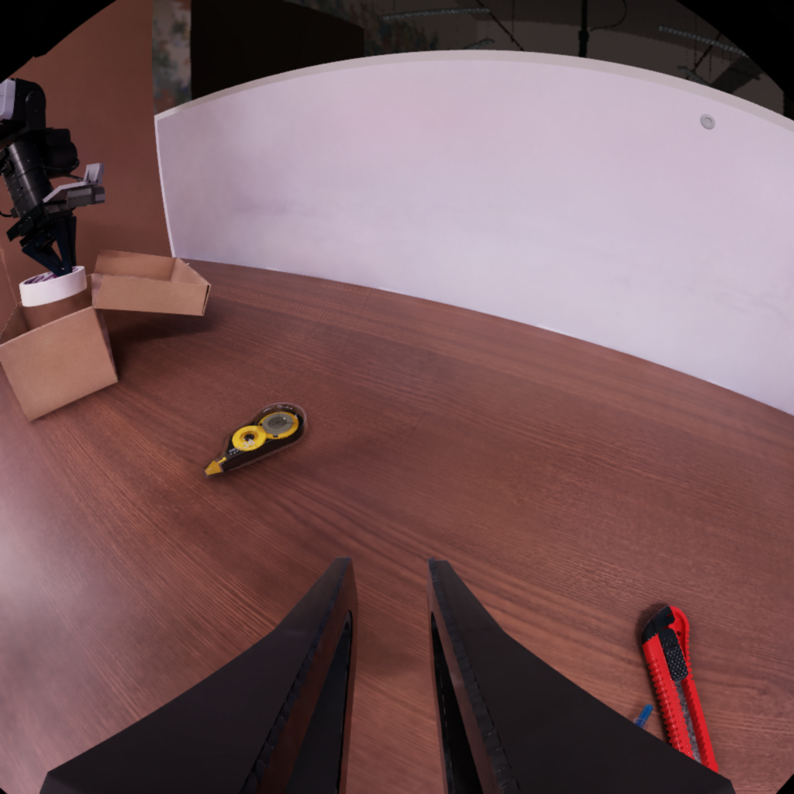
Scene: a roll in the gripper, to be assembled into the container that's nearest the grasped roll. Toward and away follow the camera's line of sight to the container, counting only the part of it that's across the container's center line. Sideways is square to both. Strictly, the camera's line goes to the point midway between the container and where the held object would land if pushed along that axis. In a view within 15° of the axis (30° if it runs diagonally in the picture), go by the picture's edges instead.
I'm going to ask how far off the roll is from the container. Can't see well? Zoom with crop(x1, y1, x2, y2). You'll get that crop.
crop(0, 250, 190, 440)
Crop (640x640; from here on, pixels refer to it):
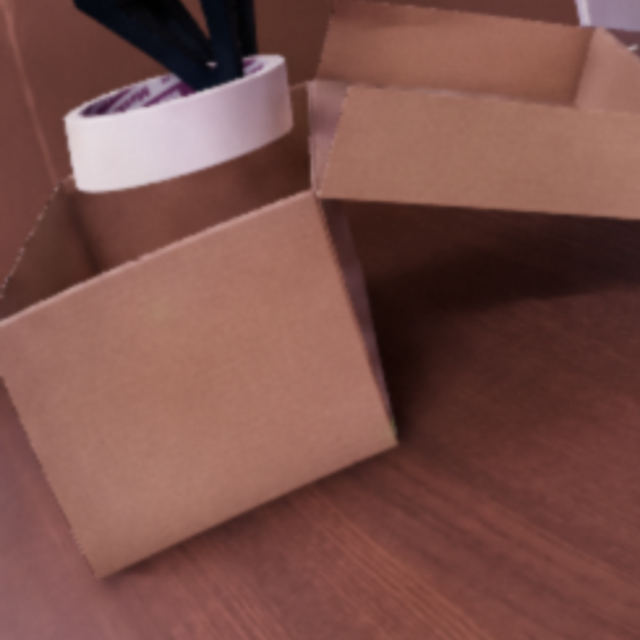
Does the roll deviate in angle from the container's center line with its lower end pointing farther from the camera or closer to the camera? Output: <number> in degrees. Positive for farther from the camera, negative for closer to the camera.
-2
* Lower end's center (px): [184, 152]
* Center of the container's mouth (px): [164, 183]
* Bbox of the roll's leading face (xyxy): [77, 118, 293, 192]
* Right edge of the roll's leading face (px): [292, 122]
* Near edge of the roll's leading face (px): [191, 172]
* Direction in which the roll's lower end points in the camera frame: [-0.08, 0.87, 0.48]
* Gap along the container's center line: 13.2 mm
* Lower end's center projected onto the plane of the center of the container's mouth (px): [193, 185]
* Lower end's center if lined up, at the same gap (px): [155, 152]
